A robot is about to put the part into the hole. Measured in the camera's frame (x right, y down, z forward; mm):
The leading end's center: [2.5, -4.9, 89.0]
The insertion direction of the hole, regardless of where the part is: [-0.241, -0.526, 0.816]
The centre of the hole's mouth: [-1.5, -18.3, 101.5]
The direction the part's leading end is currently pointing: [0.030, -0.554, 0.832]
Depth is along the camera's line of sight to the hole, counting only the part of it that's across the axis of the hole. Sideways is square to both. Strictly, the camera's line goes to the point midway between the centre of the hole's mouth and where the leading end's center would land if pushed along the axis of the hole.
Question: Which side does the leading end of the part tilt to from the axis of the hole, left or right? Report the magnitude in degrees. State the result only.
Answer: Right, 14 degrees
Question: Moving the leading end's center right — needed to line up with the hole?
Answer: Yes
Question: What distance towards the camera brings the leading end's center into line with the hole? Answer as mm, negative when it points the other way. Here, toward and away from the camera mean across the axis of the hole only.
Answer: 3.8
